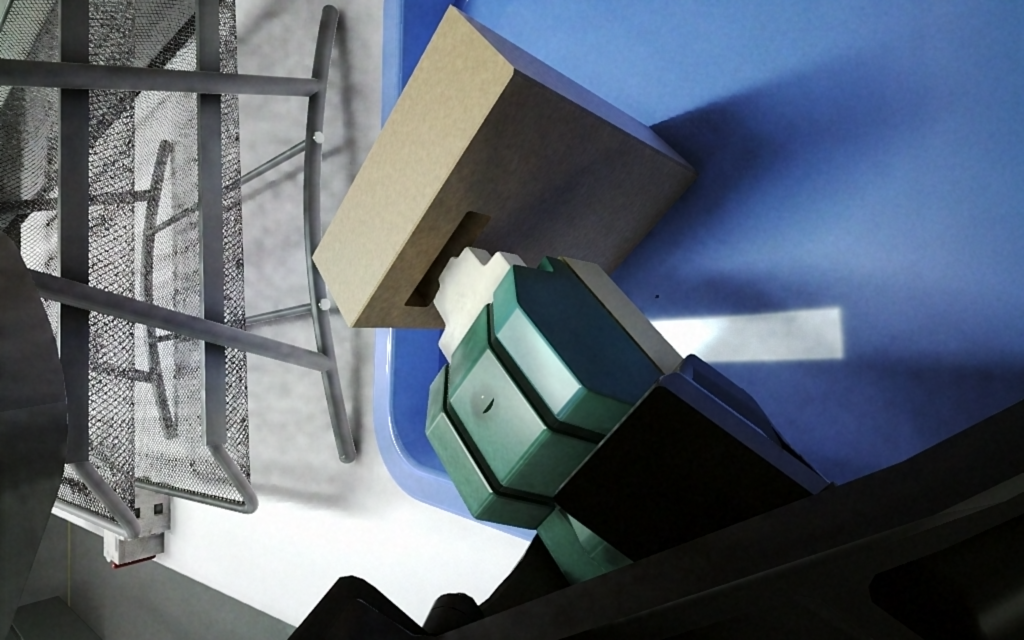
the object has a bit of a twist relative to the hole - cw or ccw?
ccw
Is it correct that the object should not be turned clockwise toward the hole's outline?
No
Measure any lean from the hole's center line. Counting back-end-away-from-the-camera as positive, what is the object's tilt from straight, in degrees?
-5 degrees
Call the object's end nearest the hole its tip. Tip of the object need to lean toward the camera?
Yes
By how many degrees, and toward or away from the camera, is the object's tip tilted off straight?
5 degrees, away from the camera.
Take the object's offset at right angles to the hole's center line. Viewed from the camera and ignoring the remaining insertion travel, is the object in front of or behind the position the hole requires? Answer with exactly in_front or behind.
behind
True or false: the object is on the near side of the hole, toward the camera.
False
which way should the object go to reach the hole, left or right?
left
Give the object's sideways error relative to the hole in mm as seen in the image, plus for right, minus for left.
+0.8 mm
